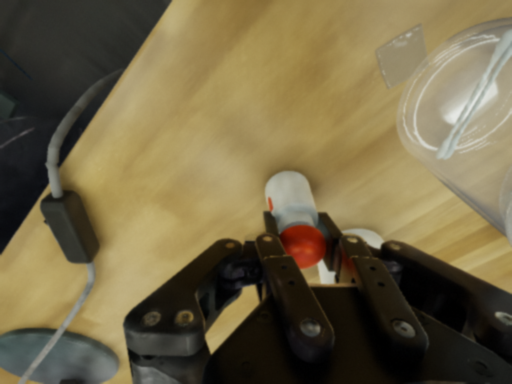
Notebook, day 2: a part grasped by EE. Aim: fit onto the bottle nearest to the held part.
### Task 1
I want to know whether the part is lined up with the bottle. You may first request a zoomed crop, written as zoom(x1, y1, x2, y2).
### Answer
zoom(250, 190, 350, 290)
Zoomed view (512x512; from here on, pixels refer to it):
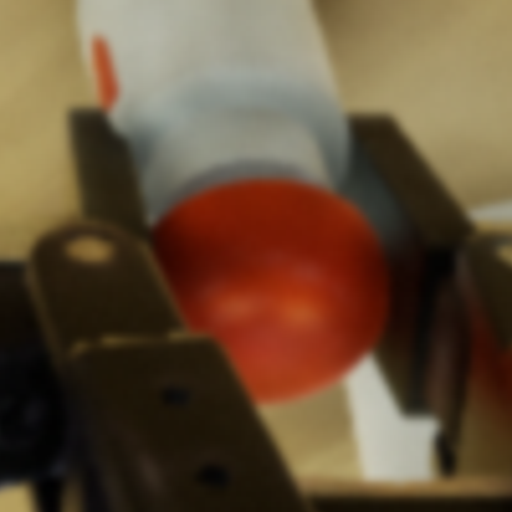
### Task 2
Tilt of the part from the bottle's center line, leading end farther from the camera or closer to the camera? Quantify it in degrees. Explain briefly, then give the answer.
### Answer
Leading end at x=253, y=272
10 mm back along its center line: x=268, y=337
If it were straight, that would be at x=269, y=337
The difference has a component of 0.6 px closer to the camera
At about 6.12 px/mm, that's 0.6 / 6.12 = 0.1 mm
Its rear end leans asin(0.1 / 10) = 1° that way, so its leading end points farther from the camera
Answer: Farther, 1°
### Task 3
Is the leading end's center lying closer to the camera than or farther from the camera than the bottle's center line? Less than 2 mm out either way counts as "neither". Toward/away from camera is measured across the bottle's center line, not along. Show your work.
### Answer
Leading end at x=253, y=272, bottle at x=245, y=229
Gap along the axis ≈ 4.0 mm
Pushed straight on, it lands at x=247, y=248
Its miss has a component of 19.1 px farther from the camera
Scale that way ≈ 6.04 px/mm
Offset = 19.1 / 6.04 = 3.2 mm
Answer: Farther
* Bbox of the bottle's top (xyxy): [153, 159, 338, 294]
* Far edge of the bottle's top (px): x=261, y=292
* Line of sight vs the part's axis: 46°
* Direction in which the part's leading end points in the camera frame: [-0.02, -0.55, 0.84]
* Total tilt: 1°
